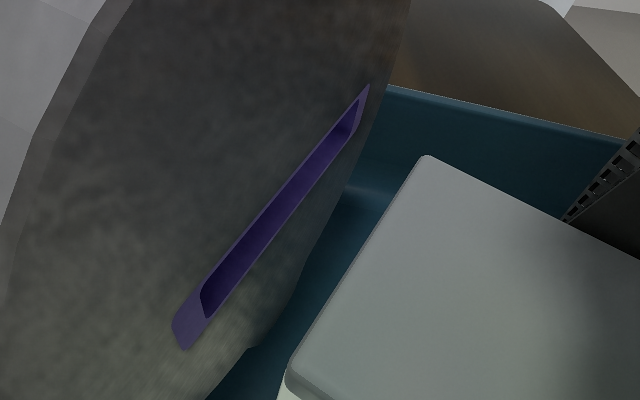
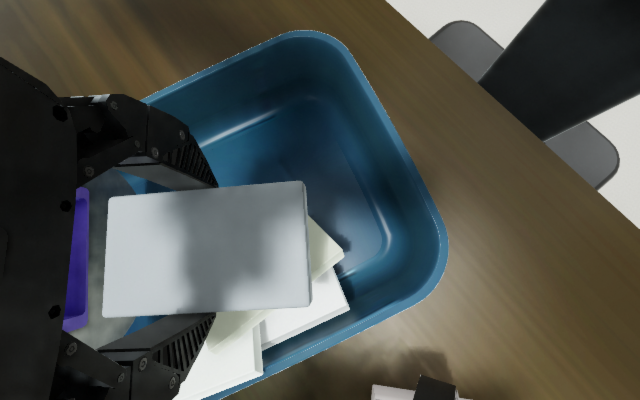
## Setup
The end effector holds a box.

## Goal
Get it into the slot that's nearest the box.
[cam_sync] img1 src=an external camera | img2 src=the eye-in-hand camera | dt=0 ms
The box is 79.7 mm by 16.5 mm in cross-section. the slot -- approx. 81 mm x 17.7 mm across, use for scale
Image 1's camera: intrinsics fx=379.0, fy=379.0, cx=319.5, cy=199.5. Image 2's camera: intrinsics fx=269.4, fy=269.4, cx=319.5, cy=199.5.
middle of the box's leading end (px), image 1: (363, 248)
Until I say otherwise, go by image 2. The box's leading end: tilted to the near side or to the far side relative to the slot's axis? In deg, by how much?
0 degrees
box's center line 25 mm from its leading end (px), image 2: (147, 252)
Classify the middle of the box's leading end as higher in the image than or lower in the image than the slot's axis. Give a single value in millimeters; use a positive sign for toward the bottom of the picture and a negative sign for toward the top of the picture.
+3.4
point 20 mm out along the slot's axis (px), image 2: (101, 251)
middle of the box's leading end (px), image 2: (113, 255)
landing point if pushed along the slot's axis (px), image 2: (81, 259)
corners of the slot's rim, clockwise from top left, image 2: (62, 194), (87, 198), (85, 314), (58, 321)
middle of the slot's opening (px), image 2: (73, 255)
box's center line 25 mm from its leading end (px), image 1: (446, 296)
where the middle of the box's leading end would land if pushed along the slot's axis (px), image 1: (289, 208)
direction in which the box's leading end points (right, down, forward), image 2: [-0.99, 0.08, 0.07]
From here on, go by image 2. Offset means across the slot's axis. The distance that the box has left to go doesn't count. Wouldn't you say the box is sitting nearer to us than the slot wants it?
No
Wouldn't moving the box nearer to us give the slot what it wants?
Yes
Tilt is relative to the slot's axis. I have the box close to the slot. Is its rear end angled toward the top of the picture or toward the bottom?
Bottom
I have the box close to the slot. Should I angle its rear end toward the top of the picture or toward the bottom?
Top
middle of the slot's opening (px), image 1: (296, 190)
